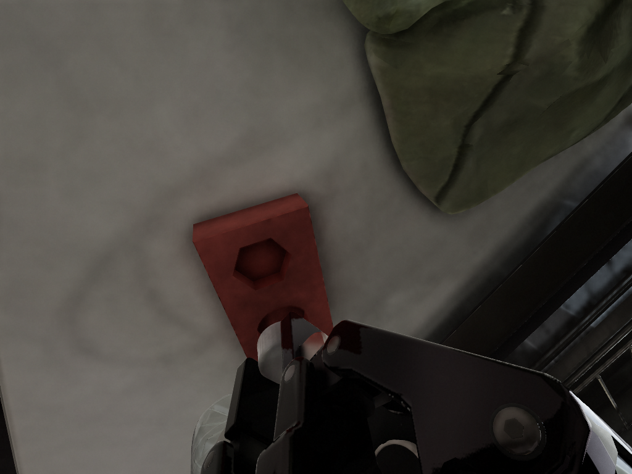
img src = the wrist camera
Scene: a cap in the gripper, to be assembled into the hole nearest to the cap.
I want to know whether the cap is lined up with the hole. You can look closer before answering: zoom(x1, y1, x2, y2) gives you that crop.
zoom(220, 270, 340, 390)
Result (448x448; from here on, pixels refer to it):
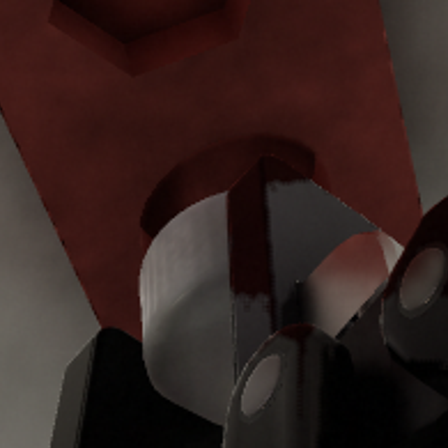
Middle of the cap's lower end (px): (245, 275)
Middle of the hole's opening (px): (238, 214)
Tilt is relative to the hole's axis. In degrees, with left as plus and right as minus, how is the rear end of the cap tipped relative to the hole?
+7°
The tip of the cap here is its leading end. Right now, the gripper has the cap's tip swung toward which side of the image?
Right
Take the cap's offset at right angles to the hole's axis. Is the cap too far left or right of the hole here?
left
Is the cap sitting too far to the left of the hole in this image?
Yes
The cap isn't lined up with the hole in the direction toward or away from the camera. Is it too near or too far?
Too near
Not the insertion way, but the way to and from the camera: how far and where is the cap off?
5.1 mm too close to the camera
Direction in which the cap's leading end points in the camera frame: [-0.20, -0.36, 0.91]
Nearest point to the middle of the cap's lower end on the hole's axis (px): (266, 294)
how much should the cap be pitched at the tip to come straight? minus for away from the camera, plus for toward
+7°
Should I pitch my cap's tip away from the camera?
No.
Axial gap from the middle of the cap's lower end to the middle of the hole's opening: 15.5 mm
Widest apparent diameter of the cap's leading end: 210 px
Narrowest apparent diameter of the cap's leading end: 164 px
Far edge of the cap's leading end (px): (269, 350)
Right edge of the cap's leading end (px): (344, 242)
